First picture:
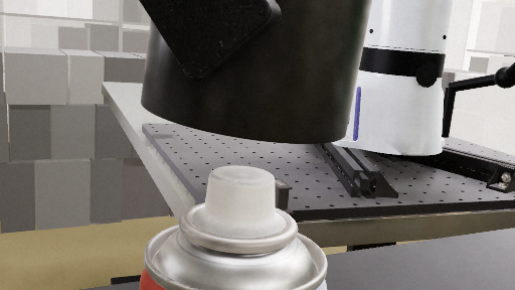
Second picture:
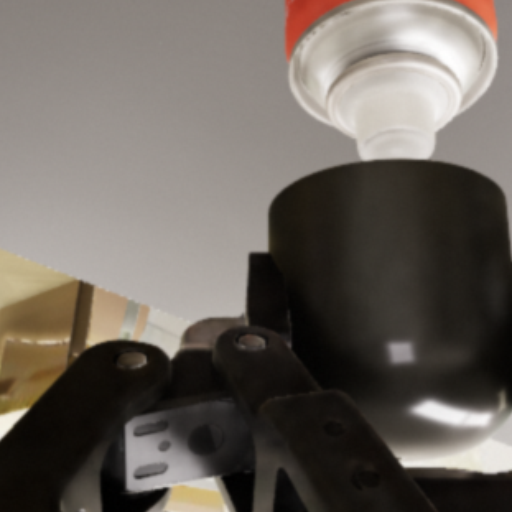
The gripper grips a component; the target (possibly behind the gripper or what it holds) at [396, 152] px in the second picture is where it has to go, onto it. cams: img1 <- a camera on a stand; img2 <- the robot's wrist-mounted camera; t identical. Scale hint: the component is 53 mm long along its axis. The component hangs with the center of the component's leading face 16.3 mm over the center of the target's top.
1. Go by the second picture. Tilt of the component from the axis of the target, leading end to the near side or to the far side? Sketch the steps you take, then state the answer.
If it were straight, the component would be seen about 61° from end-on
It's seen about 66° from end-on
Its tail end leans 66 - 61 = 5° to the far side, so its leading end points to the near side
So: near side
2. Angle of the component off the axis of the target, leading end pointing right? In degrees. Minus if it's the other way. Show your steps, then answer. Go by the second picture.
Leading end at (384, 213)
50 mm back along its center line: (395, 442)
If it were straight, that would be at (398, 438)
The difference has a component of 3.0 px left
At about 5.14 px/mm, that's 3.0 / 5.14 = 0.6 mm
Its tail end leans asin(0.6 / 50) = 1° that way, so its leading end points right
So: 1
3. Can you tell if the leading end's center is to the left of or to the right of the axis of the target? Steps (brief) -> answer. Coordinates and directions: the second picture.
Leading end at (384, 213), target at (396, 152)
Gap along the axis ≈ 16.3 mm
Pushed straight on, it lands at (381, 152)
Its miss has a component of 15.1 px left
Scale that way ≈ 4.36 px/mm
Offset = 15.1 / 4.36 = 3.5 mm
So: left
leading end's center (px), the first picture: (244, 115)
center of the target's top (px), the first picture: (242, 173)
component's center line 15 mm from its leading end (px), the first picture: (253, 56)
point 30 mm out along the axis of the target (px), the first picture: (251, 60)
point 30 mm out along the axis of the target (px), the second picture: (404, 269)
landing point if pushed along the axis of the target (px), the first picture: (239, 176)
